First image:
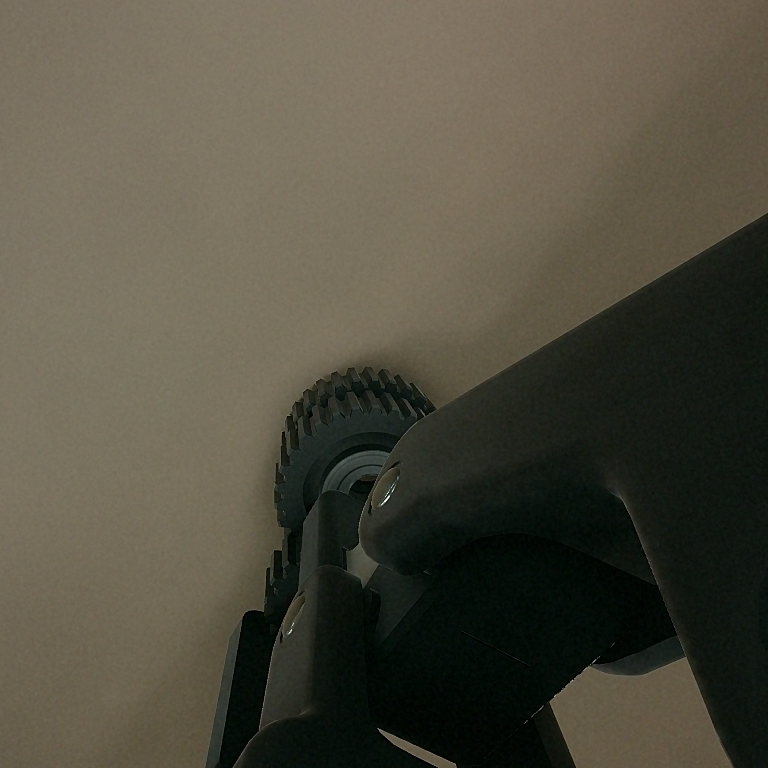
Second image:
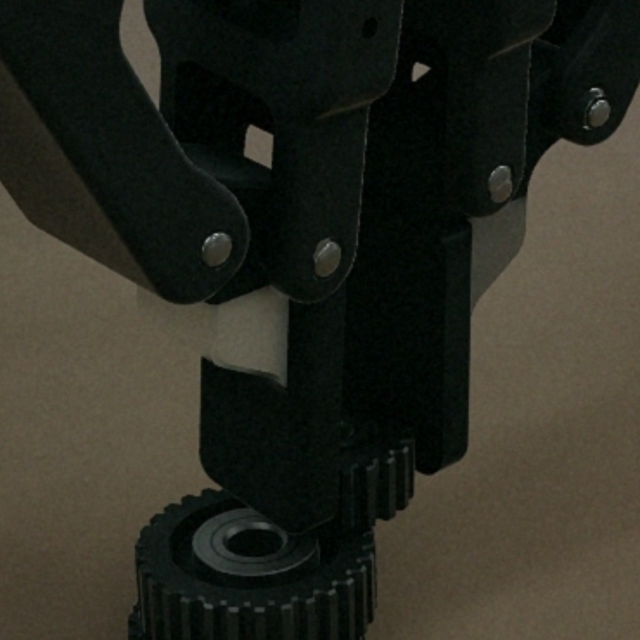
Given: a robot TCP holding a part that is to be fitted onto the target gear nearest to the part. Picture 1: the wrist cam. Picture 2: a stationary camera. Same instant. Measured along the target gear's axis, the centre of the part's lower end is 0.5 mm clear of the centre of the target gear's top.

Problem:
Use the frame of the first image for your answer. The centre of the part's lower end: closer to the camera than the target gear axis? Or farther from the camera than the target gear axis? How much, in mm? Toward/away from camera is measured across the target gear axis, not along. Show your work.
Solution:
The first image: leading end at (330, 577), target gear at (371, 497)
The second image: leading end at (334, 490), target gear at (254, 539)
Let g be the gap along the axis, d the offset away from the first image's camera, and s the offset to the right in the first image
s ≈ -9.7 mm
In the first image it looks 10.7 mm out along the axis: 0.42 g + 0.9 d + 0.09 s = 10.7
In the second image it looks 6.2 mm out along the axis: 0.85 g + 0.52 d + 0.08 s = 6.2
Solving: g = 0.5 mm, d = 12.6 mm
So: farther, 12.6 mm
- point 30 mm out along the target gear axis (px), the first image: (401, 591)
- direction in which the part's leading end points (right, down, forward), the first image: [-0.14, -0.23, 0.96]
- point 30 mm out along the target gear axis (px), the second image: (245, 339)
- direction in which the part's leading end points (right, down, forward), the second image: [0.03, 0.92, 0.39]
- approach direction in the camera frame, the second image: [0.04, 0.92, 0.38]
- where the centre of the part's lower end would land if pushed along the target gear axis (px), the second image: (334, 494)
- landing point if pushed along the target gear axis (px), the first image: (330, 575)

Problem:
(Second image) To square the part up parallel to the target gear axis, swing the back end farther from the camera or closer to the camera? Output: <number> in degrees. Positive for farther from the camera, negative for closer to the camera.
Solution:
0
